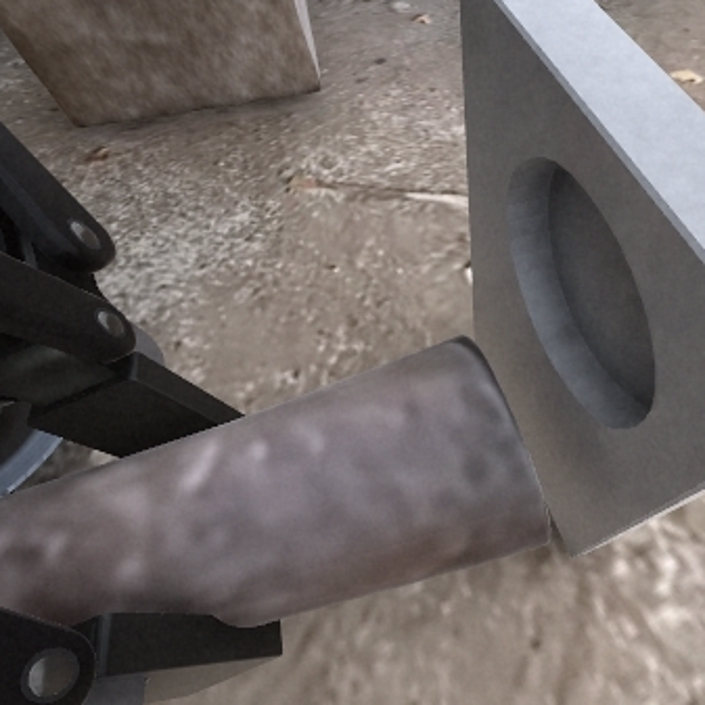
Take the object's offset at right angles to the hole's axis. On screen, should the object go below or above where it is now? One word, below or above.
above

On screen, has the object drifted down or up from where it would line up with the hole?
Down

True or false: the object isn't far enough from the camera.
False

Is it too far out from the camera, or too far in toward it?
Too far out from the camera, 24 mm.

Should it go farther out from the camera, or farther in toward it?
Farther in toward the camera, 24 mm.
